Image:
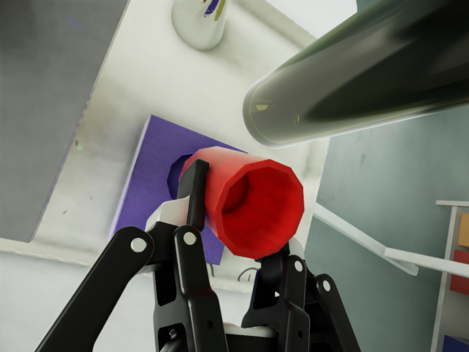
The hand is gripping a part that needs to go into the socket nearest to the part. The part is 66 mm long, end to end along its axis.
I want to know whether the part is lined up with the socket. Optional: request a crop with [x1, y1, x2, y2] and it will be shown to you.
[100, 90, 280, 270]
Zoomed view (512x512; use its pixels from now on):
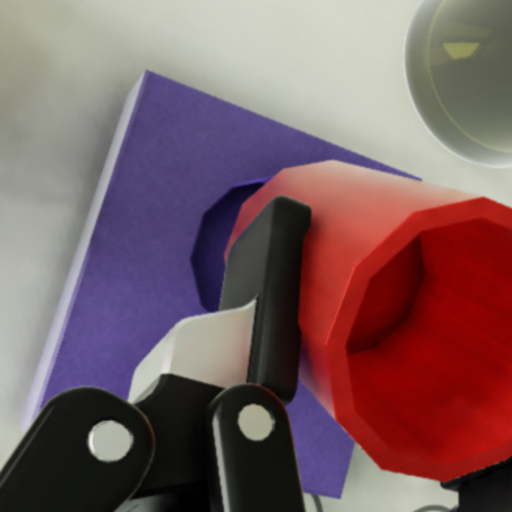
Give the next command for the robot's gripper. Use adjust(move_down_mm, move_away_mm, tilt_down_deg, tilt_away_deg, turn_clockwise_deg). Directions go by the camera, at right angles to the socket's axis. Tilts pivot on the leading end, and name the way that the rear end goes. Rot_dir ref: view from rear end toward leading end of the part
adjust(0.1, -0.2, -12, 3, 0)
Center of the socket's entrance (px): [277, 261]
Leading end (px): [321, 258]
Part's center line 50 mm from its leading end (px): [418, 316]
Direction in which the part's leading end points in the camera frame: [-0.40, -0.18, 0.90]
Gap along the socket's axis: 30.9 mm
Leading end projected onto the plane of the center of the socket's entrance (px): [277, 260]
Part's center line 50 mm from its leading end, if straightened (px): [431, 252]
